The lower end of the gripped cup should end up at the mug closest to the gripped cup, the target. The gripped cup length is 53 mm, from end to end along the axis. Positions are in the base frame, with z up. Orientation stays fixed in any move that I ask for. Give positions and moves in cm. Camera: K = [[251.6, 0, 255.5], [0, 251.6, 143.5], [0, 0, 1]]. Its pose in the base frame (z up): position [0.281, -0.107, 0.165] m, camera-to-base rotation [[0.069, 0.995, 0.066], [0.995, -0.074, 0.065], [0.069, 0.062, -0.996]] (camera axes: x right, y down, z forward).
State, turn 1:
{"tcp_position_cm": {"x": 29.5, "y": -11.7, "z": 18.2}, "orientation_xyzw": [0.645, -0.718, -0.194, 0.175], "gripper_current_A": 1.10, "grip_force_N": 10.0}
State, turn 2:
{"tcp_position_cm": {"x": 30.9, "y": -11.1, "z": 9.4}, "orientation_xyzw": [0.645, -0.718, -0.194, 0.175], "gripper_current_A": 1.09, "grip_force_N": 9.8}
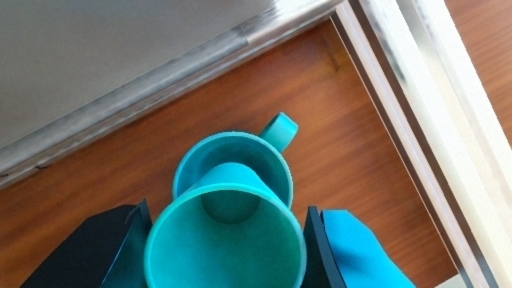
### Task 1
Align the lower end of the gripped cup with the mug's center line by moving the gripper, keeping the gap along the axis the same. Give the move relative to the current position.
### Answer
{"x": 0.1, "y": 0.1, "z": 0.0}
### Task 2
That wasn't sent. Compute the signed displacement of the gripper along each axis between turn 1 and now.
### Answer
{"x": 1.4, "y": 0.6, "z": -8.8}
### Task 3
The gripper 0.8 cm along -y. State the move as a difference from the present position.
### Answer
{"x": 0.0, "y": -0.8, "z": 0.0}
